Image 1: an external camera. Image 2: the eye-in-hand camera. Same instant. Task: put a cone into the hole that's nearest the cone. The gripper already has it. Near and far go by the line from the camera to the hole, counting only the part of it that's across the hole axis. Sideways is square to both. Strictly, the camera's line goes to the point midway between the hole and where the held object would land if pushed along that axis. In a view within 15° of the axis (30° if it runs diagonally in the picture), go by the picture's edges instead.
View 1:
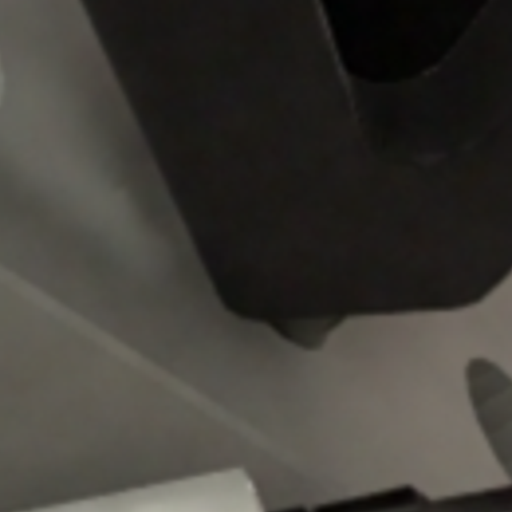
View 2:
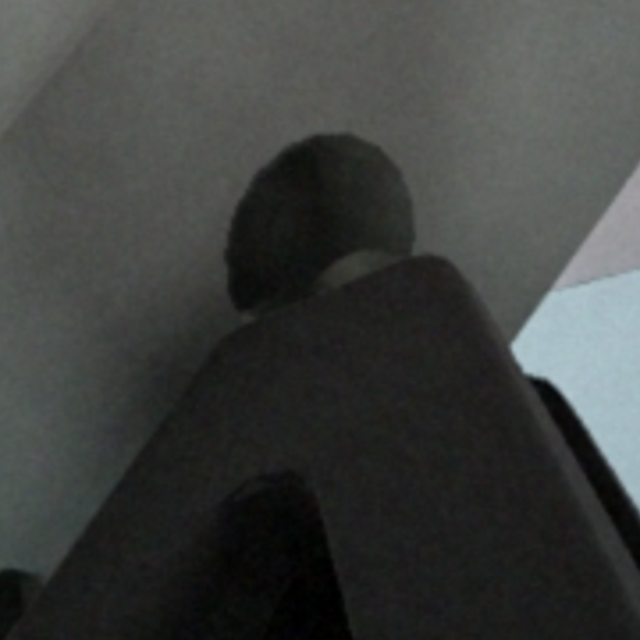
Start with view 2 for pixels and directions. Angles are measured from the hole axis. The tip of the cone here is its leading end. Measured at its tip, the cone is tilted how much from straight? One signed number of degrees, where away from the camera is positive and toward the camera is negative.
+3.4°

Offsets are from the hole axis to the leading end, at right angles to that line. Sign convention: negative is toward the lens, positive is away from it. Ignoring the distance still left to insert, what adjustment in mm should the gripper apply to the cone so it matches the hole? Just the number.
-3

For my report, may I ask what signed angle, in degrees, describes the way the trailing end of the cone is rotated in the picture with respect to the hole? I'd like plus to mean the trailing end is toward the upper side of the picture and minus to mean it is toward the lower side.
-10.0°

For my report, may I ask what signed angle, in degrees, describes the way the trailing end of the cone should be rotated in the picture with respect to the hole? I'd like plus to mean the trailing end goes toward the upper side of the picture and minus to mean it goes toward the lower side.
+10.0°
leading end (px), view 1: [275, 285]
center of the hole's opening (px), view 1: [260, 252]
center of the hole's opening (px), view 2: [323, 245]
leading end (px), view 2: [358, 313]
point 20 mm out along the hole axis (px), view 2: [560, 339]
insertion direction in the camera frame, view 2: [-0.54, -0.13, 0.83]
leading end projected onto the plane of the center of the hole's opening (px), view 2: [347, 308]
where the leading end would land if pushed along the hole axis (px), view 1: [259, 295]
